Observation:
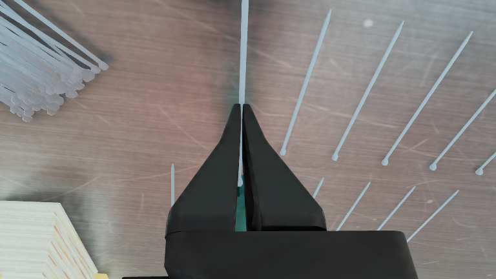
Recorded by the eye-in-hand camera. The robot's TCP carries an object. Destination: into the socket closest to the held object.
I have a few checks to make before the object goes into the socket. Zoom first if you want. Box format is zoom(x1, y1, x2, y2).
zoom(200, 130, 300, 230)
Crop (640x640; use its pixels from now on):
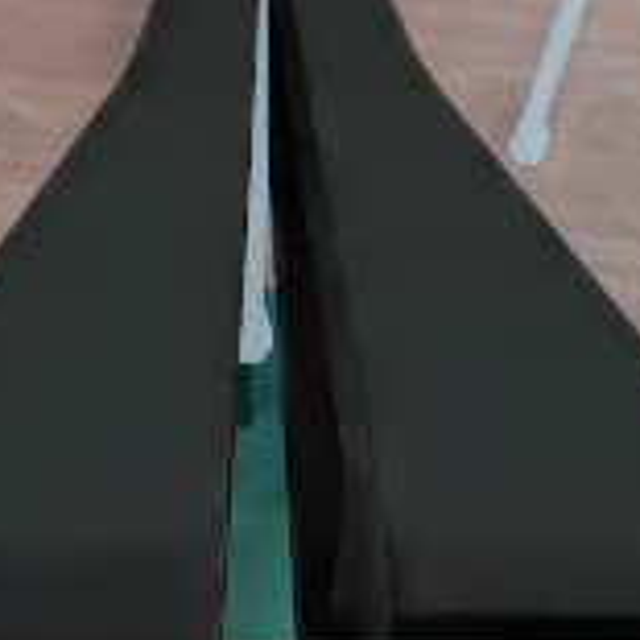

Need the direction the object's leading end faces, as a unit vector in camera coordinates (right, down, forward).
[-0.04, 0.76, 0.65]

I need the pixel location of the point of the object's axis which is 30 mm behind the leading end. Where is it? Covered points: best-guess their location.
(254, 118)

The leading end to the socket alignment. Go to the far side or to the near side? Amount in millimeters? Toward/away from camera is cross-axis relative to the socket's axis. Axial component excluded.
Near side, 2 mm

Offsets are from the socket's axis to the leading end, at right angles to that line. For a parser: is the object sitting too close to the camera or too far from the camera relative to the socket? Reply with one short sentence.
It is too far from the camera.

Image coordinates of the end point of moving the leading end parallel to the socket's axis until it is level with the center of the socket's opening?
(245, 374)

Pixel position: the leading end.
(246, 354)

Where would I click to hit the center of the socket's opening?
(221, 388)

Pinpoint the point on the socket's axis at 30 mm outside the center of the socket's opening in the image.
(224, 175)

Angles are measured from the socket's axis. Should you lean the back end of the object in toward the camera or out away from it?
toward

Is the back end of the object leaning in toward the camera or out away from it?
away
